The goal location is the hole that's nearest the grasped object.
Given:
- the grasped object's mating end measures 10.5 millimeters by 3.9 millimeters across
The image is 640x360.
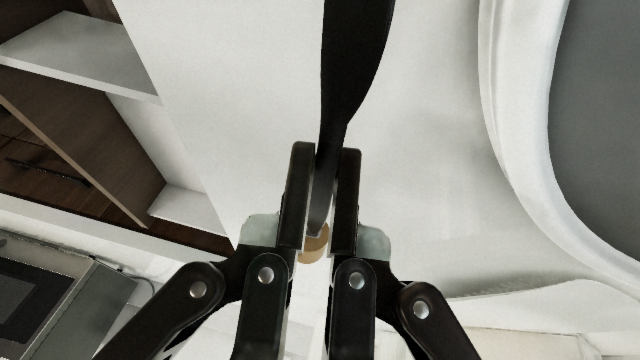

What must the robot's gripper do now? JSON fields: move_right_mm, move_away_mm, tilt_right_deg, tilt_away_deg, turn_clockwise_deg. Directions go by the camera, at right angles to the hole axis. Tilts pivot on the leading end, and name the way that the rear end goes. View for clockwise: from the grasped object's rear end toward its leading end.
{"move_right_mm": -2.8, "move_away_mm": 0.3, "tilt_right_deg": 1, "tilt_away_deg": 1, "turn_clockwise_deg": -1}
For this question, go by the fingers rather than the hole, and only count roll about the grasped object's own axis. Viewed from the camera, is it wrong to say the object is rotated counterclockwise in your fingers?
Yes
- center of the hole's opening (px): (309, 231)
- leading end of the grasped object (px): (313, 231)
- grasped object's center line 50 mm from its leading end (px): (319, 191)
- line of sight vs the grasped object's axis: 22°
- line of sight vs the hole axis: 23°
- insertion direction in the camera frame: [-0.10, 0.56, 0.83]
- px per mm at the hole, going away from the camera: 1.4
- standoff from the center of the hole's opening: 1.6 mm
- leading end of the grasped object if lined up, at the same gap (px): (309, 230)
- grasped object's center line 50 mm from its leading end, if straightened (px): (321, 191)
